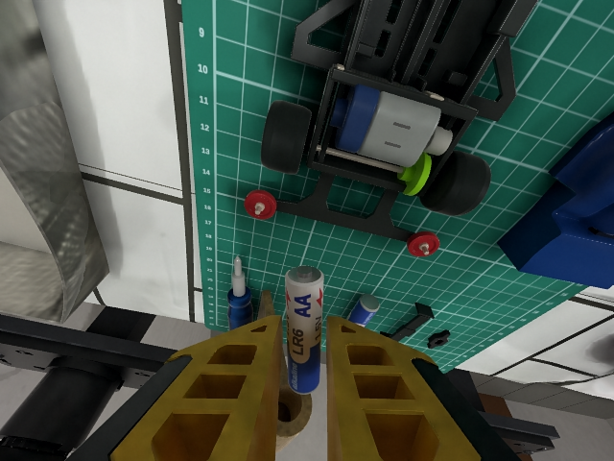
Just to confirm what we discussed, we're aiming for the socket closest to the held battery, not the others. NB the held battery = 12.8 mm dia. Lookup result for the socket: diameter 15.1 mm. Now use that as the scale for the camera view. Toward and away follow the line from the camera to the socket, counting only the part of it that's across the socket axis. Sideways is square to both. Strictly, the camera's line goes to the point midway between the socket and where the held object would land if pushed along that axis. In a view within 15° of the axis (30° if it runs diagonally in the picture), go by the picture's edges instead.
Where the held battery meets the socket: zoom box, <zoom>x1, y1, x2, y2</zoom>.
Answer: <zoom>220, 251, 430, 461</zoom>
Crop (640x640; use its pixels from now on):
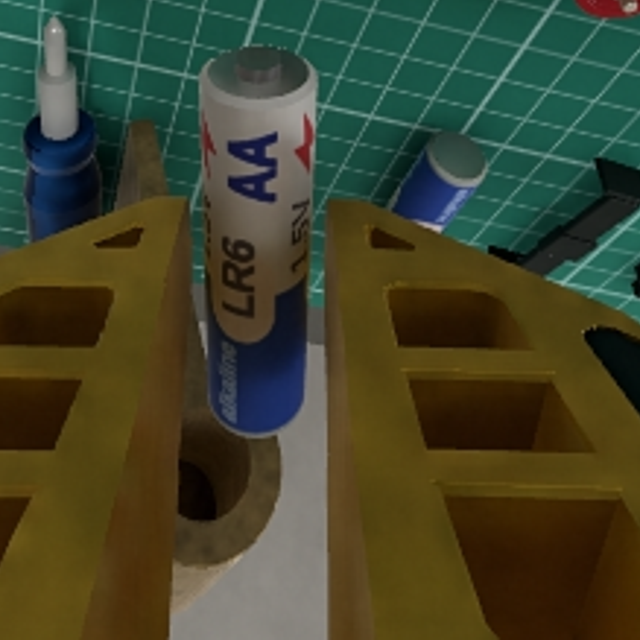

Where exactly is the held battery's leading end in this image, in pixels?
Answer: (256, 395)

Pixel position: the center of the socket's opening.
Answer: (204, 461)

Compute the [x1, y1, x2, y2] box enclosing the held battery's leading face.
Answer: [207, 352, 304, 444]

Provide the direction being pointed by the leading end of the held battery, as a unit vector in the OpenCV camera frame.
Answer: [-0.01, 0.93, 0.36]

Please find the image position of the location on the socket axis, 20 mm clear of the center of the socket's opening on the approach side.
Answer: (228, 421)

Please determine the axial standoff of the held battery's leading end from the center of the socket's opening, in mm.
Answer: 30.6 mm

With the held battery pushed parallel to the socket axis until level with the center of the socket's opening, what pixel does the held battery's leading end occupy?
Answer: (214, 461)

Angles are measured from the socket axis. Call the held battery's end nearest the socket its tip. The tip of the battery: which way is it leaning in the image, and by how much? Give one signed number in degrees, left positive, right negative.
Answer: -21°

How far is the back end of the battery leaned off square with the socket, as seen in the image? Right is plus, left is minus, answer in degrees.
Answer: -21°

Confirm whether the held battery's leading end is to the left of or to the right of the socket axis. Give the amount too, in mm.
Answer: right, 1.3 mm

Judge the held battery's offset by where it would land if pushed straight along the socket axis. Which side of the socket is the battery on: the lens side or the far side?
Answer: the far side

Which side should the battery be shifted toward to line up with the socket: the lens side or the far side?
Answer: the lens side

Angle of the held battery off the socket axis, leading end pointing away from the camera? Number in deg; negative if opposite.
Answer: -11
